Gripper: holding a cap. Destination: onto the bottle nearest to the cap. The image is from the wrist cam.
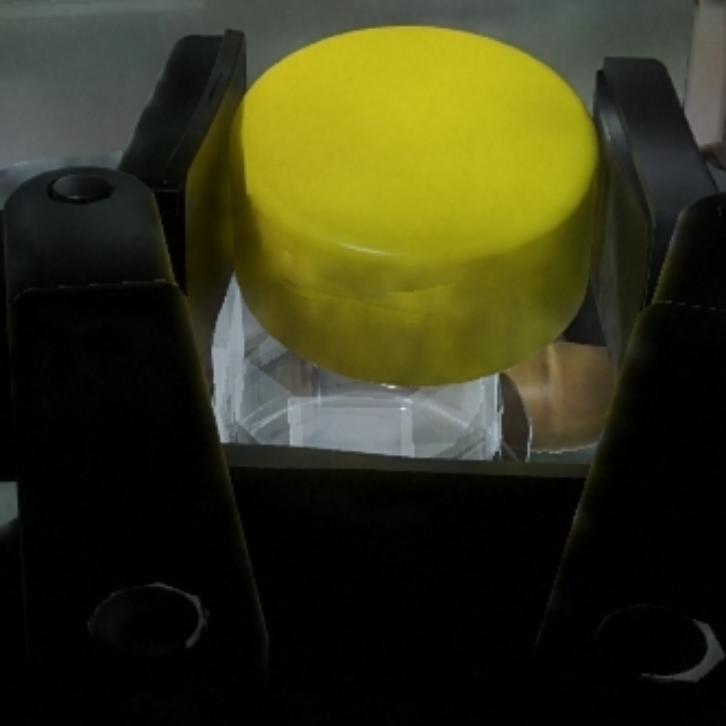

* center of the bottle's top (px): (357, 312)
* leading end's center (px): (411, 258)
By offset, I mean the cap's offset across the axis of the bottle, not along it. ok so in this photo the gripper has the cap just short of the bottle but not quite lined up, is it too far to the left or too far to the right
too far to the right
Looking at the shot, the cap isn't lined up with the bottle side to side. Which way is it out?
Right
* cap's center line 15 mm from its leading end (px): (414, 139)
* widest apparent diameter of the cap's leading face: 354 px
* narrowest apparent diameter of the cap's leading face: 242 px
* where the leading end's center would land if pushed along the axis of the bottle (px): (411, 291)
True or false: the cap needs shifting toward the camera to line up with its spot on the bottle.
True
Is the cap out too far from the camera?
Yes
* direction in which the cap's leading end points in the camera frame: [-0.01, 0.78, 0.63]
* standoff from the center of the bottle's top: 4 mm
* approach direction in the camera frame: [0.00, 0.84, 0.55]
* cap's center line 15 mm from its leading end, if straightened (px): (412, 129)
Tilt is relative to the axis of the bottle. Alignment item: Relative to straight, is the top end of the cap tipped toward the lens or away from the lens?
The top end is tipped 6° toward the lens.
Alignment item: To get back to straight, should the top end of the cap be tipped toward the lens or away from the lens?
The top end should be tipped 6° away from the lens.
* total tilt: 6°
